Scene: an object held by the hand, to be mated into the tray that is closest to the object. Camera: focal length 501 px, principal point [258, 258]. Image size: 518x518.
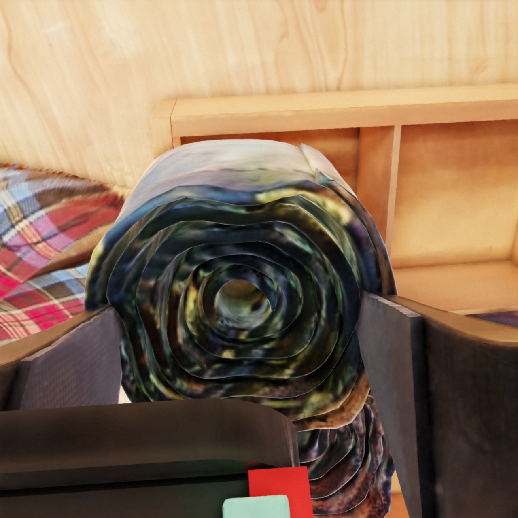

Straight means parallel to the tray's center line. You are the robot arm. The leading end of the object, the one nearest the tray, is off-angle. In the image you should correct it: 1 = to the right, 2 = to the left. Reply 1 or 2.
2

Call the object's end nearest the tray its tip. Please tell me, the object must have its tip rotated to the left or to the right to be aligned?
To the left.

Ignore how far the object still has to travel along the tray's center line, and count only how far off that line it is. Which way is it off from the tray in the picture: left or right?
Left

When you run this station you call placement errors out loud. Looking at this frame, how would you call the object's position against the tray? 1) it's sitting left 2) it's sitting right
1

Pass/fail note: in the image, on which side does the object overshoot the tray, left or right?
Left
